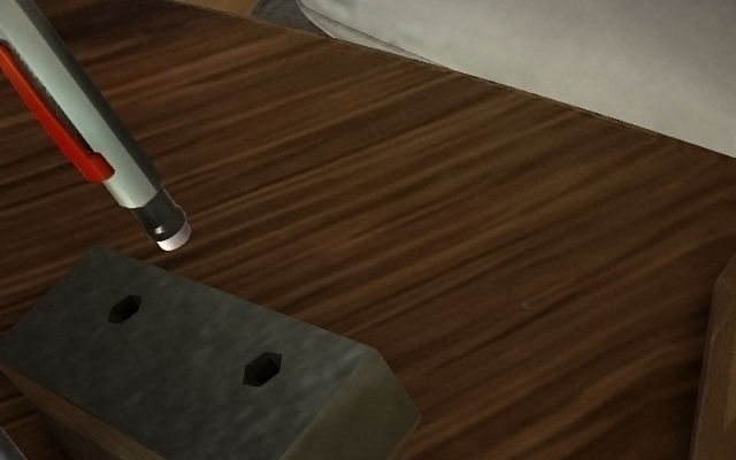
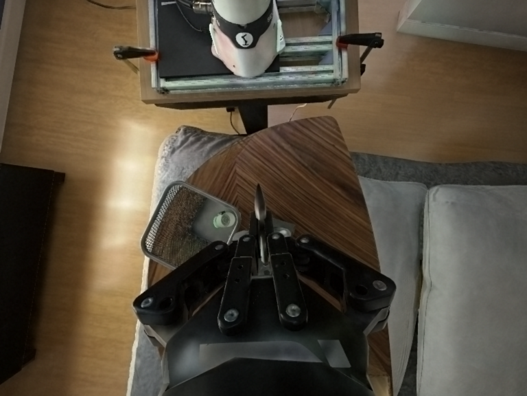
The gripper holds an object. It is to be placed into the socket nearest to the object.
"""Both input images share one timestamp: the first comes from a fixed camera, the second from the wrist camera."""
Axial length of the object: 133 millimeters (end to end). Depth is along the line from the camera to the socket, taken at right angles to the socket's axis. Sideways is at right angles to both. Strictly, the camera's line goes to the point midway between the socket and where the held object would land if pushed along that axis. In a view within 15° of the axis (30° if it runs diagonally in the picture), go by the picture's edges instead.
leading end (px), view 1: (177, 239)
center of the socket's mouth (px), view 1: (262, 369)
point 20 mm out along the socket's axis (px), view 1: (210, 301)
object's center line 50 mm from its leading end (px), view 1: (13, 20)
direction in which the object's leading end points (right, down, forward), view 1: [0.44, 0.70, 0.56]
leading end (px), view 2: (265, 264)
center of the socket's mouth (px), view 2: (266, 273)
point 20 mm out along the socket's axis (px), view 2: (265, 267)
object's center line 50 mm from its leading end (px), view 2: (263, 243)
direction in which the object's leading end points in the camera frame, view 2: [0.05, 0.65, 0.76]
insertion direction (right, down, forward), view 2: [0.05, 0.66, 0.75]
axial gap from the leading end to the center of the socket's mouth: 36 mm
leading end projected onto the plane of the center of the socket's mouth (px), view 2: (266, 275)
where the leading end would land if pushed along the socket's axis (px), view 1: (274, 366)
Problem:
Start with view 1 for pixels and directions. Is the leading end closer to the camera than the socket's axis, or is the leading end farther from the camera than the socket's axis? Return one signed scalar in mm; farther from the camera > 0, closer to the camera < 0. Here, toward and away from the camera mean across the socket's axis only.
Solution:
-2
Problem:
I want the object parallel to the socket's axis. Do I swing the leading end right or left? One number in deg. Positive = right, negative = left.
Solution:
1
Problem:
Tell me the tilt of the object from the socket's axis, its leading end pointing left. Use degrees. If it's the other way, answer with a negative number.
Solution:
1
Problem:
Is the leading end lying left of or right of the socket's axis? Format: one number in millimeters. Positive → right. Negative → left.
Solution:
2
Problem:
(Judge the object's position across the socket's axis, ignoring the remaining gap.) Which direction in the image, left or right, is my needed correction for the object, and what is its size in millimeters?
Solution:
Left, 2 mm
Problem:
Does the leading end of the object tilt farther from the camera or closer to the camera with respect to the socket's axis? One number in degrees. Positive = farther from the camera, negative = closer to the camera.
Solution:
0
